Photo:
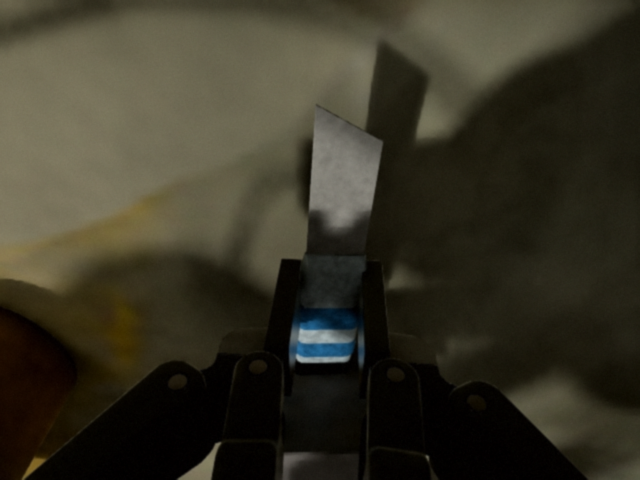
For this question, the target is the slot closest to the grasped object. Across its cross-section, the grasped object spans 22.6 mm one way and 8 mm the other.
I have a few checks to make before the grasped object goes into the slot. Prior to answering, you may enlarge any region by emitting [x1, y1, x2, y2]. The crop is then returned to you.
[120, 170, 410, 460]
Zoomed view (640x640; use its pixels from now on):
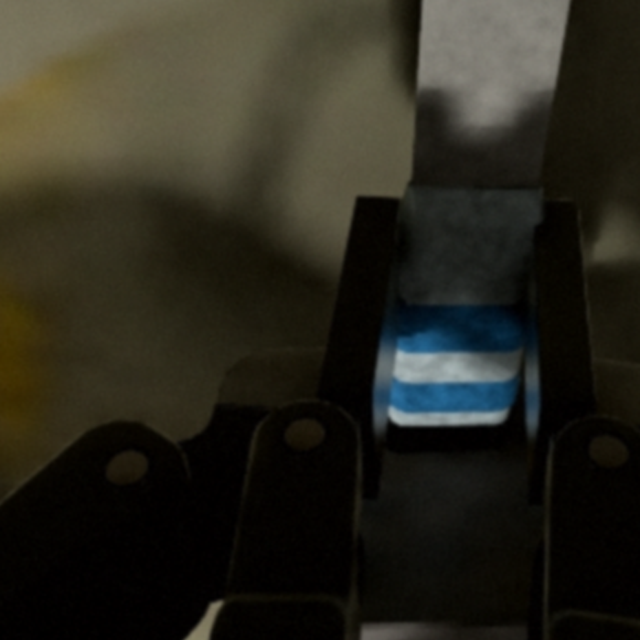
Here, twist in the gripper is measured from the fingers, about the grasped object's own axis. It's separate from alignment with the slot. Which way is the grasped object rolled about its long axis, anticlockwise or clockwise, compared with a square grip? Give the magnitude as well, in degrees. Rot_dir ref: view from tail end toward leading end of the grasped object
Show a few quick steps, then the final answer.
Across its leading end, its midline runs from (391, 417) to (503, 415)
Square in the fingers, that would run from (391, 411) to (504, 421)
So it's rolled about 7° anticlockwise
Final answer: 7° anticlockwise
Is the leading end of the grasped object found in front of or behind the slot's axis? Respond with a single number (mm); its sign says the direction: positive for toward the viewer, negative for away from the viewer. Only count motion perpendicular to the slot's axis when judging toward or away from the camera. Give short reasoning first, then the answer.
Leading end at (448, 416), slot at (447, 430)
Gap along the axis ≈ 4.4 mm
Pushed straight in, it lands at (450, 432)
Its miss has a component of 2.3 px toward the viewer
Scale that way ≈ 4.68 px/mm
Offset = 2.3 / 4.68 = 0.5 mm
Final answer: 0.5
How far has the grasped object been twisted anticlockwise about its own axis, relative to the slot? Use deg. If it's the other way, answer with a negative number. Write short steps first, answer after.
Across its leading end, its midline runs from (391, 417) to (503, 415)
Matched to the slot, that would run from (391, 412) to (504, 420)
So it's rolled about 5° anticlockwise
Final answer: 5
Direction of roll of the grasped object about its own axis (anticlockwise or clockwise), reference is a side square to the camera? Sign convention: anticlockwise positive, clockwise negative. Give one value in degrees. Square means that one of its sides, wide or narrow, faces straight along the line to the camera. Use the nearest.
10
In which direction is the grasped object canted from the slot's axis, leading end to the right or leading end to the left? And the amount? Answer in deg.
10° left
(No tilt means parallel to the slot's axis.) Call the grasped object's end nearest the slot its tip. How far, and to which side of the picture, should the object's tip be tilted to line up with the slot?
10° to the right
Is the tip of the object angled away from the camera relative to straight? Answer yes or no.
yes
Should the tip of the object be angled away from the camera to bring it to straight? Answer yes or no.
no
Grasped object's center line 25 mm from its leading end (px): (459, 319)
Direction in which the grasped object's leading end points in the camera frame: [-0.07, 0.78, 0.62]
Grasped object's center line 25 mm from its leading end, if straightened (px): (432, 317)
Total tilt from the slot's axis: 10°
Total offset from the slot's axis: 0.6 mm
